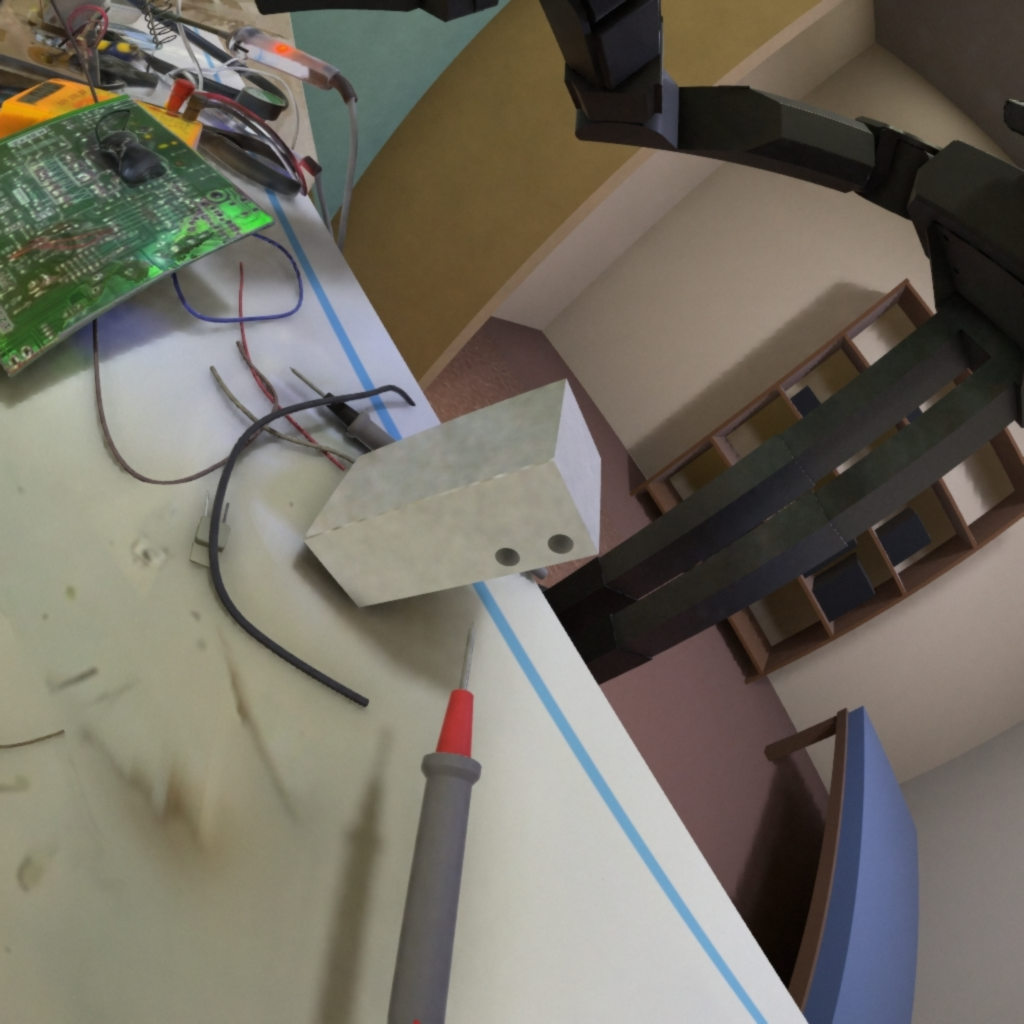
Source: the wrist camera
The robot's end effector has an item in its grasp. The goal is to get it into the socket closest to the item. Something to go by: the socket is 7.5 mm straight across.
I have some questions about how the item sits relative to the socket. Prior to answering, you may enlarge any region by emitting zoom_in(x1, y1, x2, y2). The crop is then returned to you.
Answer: zoom_in(390, 540, 590, 740)
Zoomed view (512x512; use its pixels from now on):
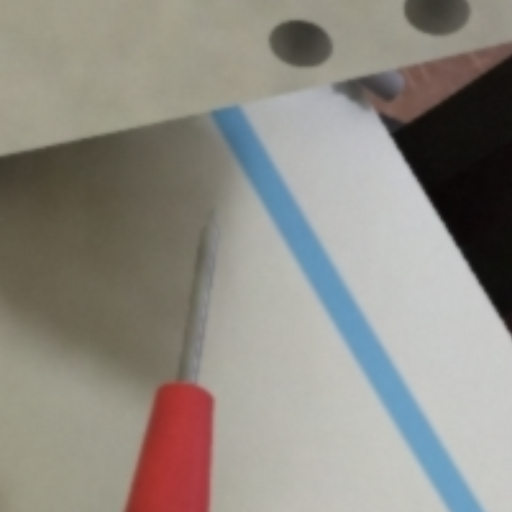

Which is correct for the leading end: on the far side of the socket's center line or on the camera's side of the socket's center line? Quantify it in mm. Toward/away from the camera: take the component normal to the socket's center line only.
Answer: Far side, 2.2 mm

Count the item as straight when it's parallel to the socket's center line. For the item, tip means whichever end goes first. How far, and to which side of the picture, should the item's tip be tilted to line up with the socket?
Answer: 5° to the right

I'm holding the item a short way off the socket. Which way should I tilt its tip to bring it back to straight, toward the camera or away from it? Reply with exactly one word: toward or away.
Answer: away

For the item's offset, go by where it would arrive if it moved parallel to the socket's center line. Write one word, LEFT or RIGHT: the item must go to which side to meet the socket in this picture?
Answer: RIGHT

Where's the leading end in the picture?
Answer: (214, 206)

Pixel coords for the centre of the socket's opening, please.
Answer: (300, 44)

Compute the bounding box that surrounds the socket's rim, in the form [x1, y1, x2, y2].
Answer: [269, 20, 332, 67]

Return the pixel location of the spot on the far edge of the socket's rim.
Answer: (294, 66)

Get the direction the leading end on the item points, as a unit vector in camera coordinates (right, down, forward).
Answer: [0.09, -0.69, 0.72]

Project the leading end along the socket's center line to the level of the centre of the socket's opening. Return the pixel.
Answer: (256, 47)

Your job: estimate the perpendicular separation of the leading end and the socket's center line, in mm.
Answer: 5.4 mm
